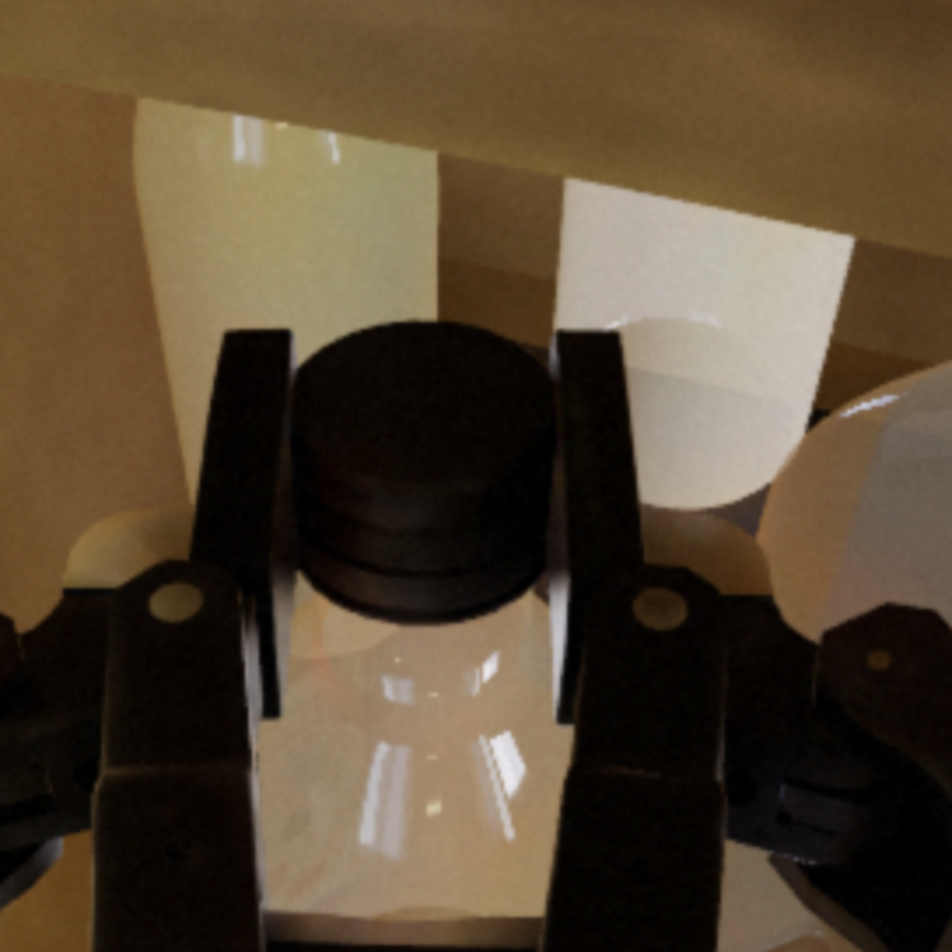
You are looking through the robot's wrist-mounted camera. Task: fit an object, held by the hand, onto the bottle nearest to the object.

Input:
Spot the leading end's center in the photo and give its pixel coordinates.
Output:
[423, 532]
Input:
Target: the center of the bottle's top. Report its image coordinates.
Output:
[425, 555]
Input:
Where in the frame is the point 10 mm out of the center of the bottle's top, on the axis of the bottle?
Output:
[425, 503]
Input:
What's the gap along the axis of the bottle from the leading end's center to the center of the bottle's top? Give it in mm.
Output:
5.0 mm
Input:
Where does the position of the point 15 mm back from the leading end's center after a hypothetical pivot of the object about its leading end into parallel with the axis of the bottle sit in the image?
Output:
[422, 449]
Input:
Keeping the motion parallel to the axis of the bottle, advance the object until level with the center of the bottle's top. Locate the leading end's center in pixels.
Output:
[423, 557]
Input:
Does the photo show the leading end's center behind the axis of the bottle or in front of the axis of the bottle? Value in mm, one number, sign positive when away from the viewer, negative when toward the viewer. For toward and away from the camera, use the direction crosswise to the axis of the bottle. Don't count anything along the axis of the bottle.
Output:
-0.4
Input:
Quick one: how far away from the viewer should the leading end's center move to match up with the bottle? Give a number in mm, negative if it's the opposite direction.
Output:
0.4
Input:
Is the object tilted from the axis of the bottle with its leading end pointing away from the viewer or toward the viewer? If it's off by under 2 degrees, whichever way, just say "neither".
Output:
toward
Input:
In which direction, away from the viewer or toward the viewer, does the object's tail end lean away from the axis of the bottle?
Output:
away
